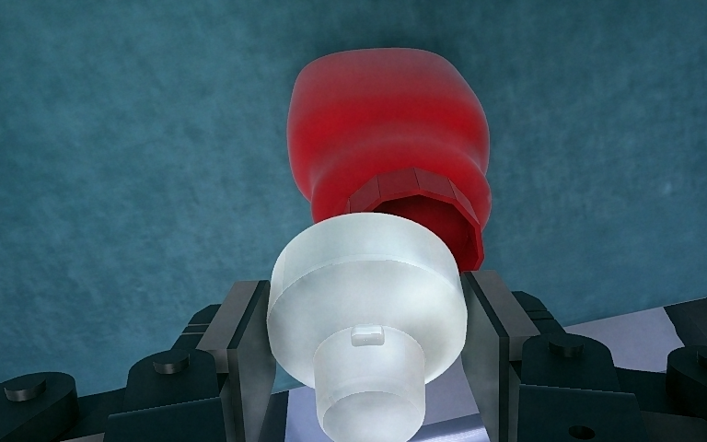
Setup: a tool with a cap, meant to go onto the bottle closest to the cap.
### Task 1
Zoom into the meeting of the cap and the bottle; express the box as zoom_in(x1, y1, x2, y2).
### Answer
zoom_in(210, 72, 580, 442)
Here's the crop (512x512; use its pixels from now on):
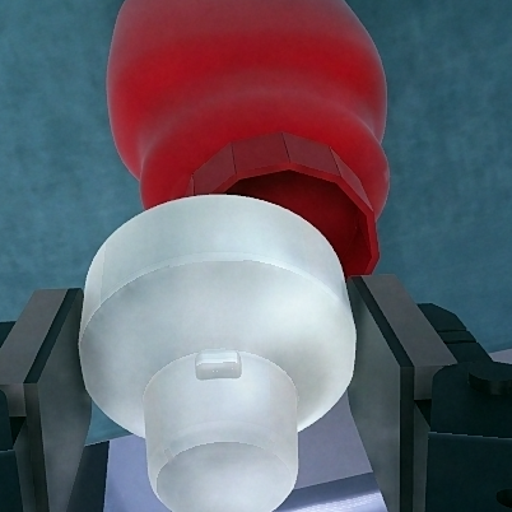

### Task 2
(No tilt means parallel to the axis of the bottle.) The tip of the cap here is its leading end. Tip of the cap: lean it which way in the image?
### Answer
Left

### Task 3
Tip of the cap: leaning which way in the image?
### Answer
Right

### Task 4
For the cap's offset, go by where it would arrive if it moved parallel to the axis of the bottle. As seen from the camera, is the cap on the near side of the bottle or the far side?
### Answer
near

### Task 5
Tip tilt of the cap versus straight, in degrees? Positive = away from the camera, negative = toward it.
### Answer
-9°

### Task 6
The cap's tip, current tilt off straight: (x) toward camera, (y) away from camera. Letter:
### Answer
x

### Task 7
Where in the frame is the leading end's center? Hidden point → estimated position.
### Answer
(214, 296)

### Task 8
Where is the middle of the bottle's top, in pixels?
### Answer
(280, 254)

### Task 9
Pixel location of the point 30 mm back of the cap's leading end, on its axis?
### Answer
(222, 450)

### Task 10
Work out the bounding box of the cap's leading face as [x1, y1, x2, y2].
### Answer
[85, 192, 344, 383]

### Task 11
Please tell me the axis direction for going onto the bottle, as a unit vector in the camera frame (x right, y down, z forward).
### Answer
[-0.03, -0.46, 0.89]

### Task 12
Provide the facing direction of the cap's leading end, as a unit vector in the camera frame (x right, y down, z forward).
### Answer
[-0.02, -0.60, 0.80]

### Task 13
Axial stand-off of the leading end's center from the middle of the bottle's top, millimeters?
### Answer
15.1 mm

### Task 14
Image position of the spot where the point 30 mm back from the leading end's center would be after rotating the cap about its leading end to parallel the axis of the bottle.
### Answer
(225, 422)

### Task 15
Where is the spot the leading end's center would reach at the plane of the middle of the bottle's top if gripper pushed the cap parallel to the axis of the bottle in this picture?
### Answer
(210, 249)

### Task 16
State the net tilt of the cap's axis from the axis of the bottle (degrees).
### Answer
10°
